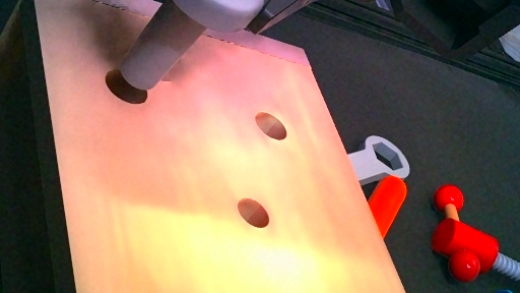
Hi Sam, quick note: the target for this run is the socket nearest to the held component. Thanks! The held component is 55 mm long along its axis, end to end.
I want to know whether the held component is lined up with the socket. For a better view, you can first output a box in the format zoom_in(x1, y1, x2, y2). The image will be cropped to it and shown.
zoom_in(70, 0, 230, 160)
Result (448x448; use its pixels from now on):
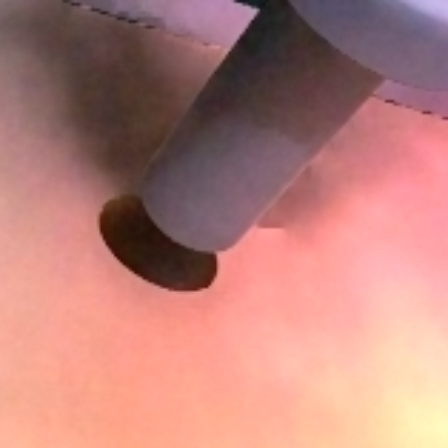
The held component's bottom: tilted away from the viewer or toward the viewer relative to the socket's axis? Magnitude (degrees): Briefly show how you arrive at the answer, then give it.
If it were straight, the held component would be seen about 56° from end-on
It's seen about 47° from end-on
Its tail end leans 56 - 47 = 9° toward the viewer, so its bottom points away from the viewer
=> Away, 9°
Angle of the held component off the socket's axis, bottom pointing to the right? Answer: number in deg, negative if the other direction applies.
-4
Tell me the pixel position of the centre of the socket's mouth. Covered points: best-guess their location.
(159, 243)
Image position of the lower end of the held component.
(191, 205)
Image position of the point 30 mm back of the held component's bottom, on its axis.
(315, 52)
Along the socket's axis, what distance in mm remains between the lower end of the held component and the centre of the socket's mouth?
7.2 mm
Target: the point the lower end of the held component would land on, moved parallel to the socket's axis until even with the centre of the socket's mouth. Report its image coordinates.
(165, 246)
